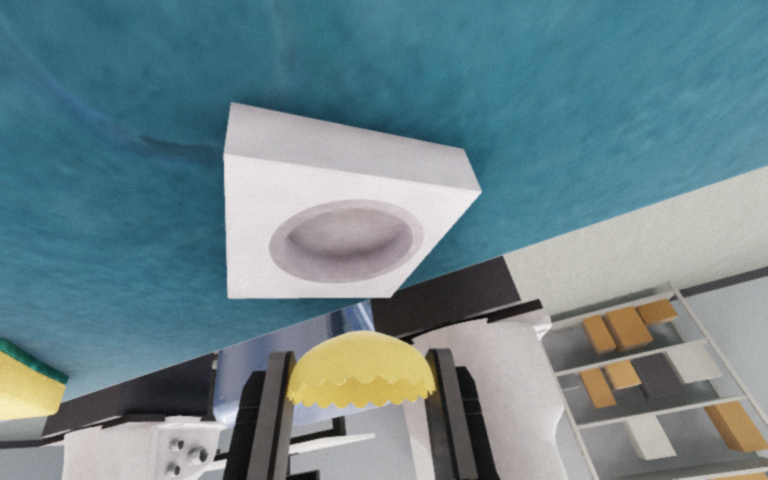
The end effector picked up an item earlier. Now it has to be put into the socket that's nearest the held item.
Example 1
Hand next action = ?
Tilt the item's back end 5.7° right, pivoting on its leading end. Shift the item 12 mm toward the camera. Then push it straight in.
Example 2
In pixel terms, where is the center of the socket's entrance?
(349, 249)
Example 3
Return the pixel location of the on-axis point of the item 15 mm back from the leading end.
(361, 382)
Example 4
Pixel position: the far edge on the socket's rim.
(353, 277)
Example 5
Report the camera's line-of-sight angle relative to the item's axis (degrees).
72.5
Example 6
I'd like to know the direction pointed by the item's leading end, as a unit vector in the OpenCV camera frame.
[-0.06, -0.83, 0.56]
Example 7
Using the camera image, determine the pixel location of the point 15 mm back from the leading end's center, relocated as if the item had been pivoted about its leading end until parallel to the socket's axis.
(366, 381)
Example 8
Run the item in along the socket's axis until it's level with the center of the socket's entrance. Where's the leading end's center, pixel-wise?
(351, 264)
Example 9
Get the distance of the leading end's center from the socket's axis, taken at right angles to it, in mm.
12
